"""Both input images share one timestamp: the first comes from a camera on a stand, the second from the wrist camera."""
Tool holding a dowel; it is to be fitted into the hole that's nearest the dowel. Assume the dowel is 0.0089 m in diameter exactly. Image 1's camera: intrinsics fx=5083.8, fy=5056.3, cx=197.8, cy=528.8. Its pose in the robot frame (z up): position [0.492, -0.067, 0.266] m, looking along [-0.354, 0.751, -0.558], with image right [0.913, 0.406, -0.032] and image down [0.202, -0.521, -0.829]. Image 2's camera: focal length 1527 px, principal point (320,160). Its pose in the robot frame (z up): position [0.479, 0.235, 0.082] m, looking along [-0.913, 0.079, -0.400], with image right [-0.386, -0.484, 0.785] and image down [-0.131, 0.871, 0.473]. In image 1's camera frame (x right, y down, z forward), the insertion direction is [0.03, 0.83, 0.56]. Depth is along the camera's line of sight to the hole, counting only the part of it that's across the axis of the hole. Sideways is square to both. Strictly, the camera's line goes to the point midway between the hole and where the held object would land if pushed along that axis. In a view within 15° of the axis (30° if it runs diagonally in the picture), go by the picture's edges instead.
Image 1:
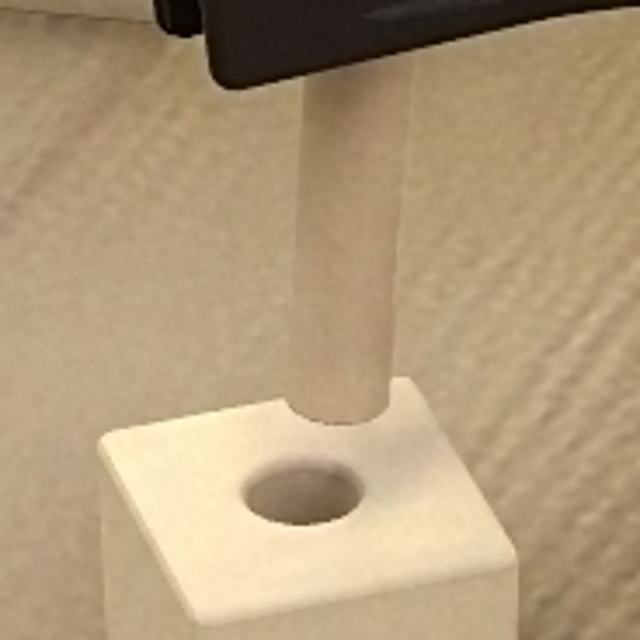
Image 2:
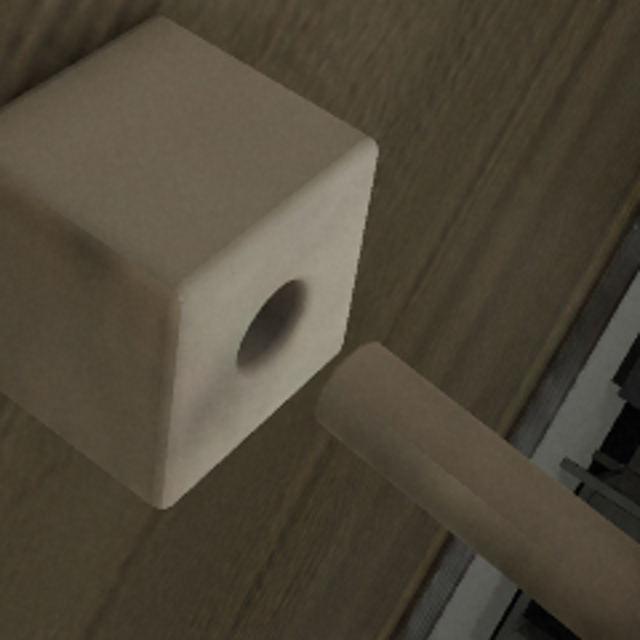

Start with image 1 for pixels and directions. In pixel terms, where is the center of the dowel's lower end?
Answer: (336,400)

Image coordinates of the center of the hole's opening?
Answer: (302,487)

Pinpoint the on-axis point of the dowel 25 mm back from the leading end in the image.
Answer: (355,134)

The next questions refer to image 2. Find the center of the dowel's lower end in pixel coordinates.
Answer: (346,380)

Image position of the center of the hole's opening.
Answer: (275,329)

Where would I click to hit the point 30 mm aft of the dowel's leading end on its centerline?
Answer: (619,598)

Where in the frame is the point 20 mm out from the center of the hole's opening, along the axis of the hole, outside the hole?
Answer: (449,445)

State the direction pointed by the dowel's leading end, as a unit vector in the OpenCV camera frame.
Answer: [-0.73, -0.52, 0.44]

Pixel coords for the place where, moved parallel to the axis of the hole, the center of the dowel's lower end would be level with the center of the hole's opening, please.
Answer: (262,324)

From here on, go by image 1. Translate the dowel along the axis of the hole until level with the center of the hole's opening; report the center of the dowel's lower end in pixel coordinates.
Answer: (338,497)

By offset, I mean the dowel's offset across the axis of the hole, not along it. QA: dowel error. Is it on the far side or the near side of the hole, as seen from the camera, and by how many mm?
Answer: Near side, 1.8 mm

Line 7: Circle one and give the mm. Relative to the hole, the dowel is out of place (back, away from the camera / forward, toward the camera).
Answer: Forward, toward the camera, 1.8 mm

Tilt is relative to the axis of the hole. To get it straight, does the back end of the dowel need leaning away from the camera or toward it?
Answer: Toward the camera

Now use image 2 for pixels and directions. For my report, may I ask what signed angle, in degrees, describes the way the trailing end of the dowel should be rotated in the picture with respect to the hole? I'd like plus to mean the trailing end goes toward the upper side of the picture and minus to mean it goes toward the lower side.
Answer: +4°

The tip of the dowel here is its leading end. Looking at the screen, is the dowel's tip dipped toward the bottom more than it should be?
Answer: No
